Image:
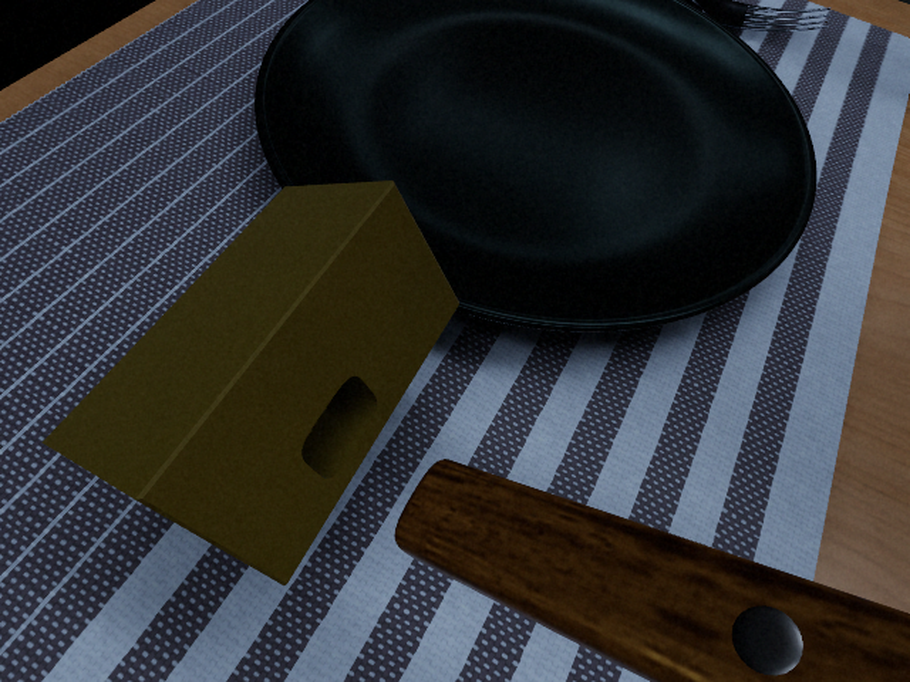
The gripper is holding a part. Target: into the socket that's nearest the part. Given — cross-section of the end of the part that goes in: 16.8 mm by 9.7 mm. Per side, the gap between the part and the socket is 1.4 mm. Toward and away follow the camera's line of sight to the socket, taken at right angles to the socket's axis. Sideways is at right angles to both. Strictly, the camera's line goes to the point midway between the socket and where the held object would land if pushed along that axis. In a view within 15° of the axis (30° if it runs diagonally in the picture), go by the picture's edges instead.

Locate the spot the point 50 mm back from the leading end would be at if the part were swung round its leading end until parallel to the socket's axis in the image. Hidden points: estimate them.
(735, 624)
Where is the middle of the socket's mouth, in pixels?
(342, 426)
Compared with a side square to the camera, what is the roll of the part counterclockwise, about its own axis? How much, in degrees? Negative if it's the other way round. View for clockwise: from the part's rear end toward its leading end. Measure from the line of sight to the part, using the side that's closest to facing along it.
-11.1
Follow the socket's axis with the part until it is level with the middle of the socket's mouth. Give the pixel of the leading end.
(337, 471)
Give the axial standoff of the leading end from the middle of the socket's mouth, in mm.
21.7 mm
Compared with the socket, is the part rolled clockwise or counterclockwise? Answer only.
Counterclockwise
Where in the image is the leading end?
(421, 504)
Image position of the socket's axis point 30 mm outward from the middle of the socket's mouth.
(466, 465)
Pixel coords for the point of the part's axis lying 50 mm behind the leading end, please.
(708, 624)
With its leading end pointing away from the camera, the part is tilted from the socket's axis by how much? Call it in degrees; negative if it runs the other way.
13.9
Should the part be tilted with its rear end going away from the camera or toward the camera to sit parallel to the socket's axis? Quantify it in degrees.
Away, 13.9°
